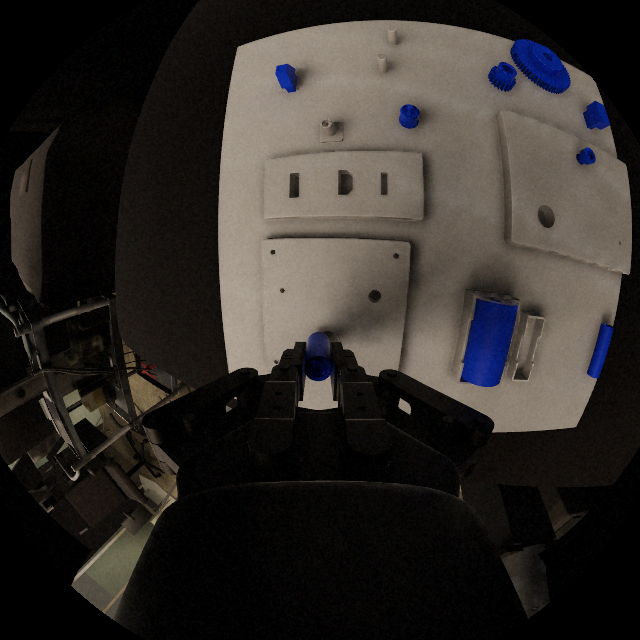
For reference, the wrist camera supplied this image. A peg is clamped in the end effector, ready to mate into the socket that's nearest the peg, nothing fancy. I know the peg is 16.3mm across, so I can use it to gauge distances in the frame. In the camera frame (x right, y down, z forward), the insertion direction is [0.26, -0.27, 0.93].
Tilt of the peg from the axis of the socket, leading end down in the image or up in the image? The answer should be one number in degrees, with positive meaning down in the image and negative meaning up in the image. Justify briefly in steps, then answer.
Leading end at (318, 341)
30 mm back along its center line: (318, 356)
If it were straight, that would be at (306, 357)
The difference has a component of 1.6 px up in the image
At about 1.4 px/mm, that's 1.6 / 1.4 = 1.1 mm
Its back end leans asin(1.1 / 30) = 2° that way, so its leading end points down in the image
Answer: 2
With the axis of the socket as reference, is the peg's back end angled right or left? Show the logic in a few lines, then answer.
Leading end at (318, 341)
30 mm back along its center line: (318, 356)
If it were straight, that would be at (306, 357)
The difference has a component of 11.6 px right
At about 1.49 px/mm, that's 11.6 / 1.49 = 7.8 mm
Its back end leans asin(7.8 / 30) = 15° that way, so its leading end points left
Answer: Right
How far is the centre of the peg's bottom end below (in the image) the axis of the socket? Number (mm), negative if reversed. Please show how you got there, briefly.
Leading end at (318, 341), socket at (328, 342)
Gap along the axis ≈ 2.9 mm
Pushed straight in, it lands at (319, 340)
Its miss has a component of 0.6 px up in the image
Scale that way ≈ 1.22 px/mm
Offset = 0.6 / 1.22 = 0.5 mm
Answer: -0.5
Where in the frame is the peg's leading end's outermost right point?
(329, 341)
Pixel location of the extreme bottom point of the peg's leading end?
(318, 351)
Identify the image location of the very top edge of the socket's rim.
(328, 331)
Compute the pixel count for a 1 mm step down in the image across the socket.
1.2
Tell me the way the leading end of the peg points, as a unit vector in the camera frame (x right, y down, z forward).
[0.00, -0.24, 0.97]
